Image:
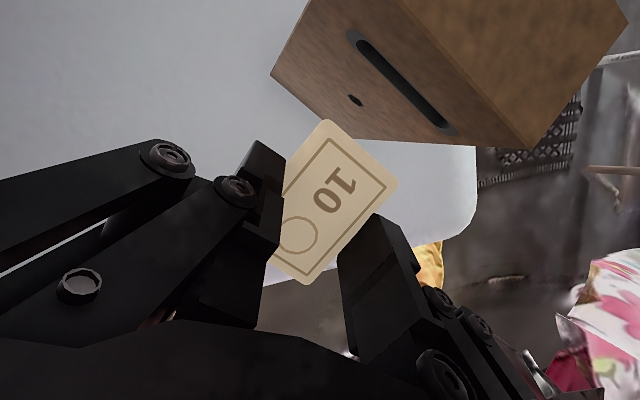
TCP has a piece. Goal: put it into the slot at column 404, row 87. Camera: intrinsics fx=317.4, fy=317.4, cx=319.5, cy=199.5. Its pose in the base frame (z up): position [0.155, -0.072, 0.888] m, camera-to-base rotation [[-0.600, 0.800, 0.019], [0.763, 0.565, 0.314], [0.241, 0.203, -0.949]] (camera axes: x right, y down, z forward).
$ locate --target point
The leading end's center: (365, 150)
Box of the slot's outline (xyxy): [356, 39, 449, 128]
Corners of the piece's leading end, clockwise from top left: (324, 115), (328, 117), (403, 183), (396, 178)
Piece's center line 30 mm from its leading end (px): (288, 239)
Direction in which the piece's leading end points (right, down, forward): [0.64, -0.75, -0.16]
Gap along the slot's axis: 13 mm
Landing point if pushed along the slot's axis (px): (397, 108)
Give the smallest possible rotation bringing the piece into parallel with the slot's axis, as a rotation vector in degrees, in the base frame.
[0, -9, 1]
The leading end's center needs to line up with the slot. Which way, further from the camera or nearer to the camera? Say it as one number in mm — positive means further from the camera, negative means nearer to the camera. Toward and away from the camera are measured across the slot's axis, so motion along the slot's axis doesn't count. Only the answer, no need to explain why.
-12
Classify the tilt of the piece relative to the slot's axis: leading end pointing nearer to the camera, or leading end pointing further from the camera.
Nearer
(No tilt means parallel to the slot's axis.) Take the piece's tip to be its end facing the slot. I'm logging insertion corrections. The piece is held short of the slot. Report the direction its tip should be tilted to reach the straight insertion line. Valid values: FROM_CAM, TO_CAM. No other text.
FROM_CAM
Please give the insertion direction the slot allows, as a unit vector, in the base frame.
[-1.00, 0.00, 0.00]
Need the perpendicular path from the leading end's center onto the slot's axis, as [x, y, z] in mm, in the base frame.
[0.0, -5.3, 10.9]
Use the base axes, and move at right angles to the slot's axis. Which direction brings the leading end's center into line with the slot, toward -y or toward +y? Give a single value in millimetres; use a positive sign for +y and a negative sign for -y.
-5
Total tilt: 9°
